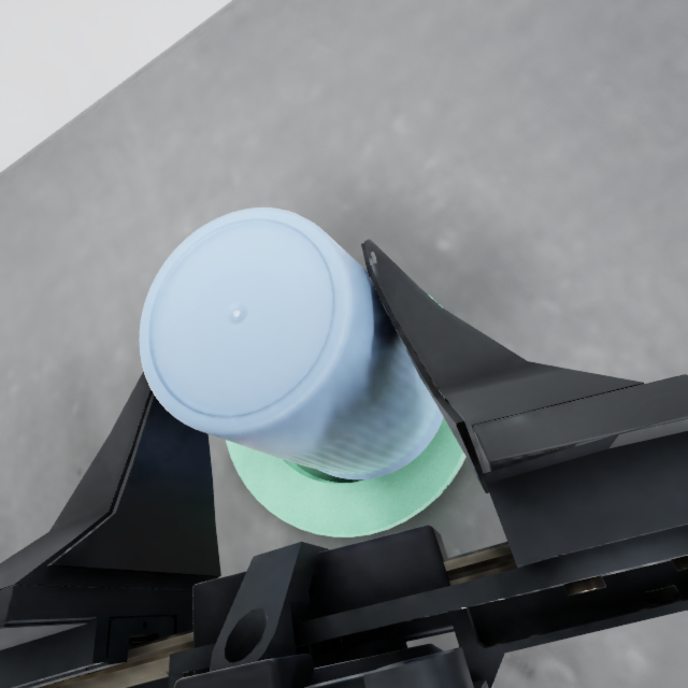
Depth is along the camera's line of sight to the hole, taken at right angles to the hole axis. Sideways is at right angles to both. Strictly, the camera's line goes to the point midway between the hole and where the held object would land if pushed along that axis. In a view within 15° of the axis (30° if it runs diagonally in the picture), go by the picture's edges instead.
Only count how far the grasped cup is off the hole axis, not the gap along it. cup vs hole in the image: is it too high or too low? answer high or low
high

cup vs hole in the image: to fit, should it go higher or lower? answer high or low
low

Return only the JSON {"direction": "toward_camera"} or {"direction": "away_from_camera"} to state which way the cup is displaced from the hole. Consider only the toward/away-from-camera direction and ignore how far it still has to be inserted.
{"direction": "toward_camera"}

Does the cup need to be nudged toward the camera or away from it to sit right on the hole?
Away from it

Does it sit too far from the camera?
No.
